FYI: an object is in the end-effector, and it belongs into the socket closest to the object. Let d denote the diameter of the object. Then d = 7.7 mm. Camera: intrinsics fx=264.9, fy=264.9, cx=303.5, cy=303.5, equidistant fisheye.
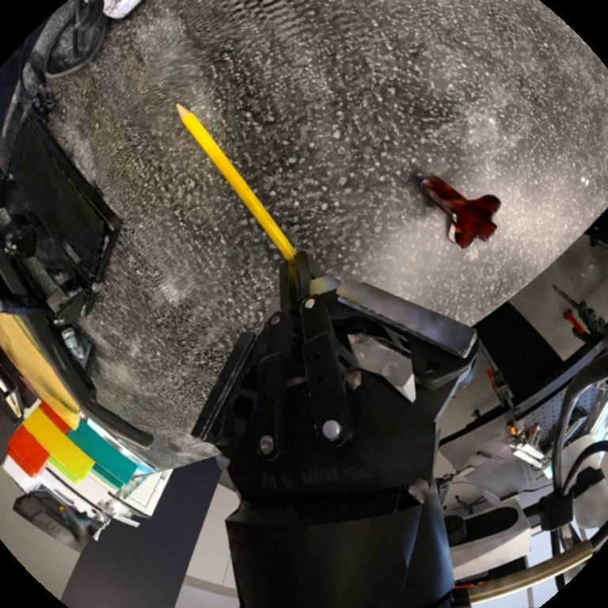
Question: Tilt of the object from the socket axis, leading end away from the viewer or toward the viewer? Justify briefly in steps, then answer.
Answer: Leading end at (352, 341)
50 mm back along its center line: (316, 290)
If it were straight, that would be at (313, 287)
The difference has a component of 3.7 px toward the viewer
At about 0.47 px/mm, that's 3.7 / 0.47 = 7.9 mm
Its back end leans asin(7.9 / 50) = 9° that way, so its leading end points away from the viewer
Final answer: away

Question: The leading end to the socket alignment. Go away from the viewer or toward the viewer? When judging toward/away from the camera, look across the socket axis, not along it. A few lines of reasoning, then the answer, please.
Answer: Leading end at (352, 341), socket at (357, 358)
Gap along the axis ≈ 13.8 mm
Pushed straight in, it lands at (361, 353)
Its miss has a component of 2.1 px away from the viewer
Scale that way ≈ 0.76 px/mm
Offset = 2.1 / 0.76 = 2.8 mm
Final answer: toward

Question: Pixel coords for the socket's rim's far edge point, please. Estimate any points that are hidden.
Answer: (354, 355)

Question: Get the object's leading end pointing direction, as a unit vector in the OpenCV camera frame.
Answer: [0.54, 0.70, 0.47]

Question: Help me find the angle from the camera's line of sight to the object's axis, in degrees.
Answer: 50
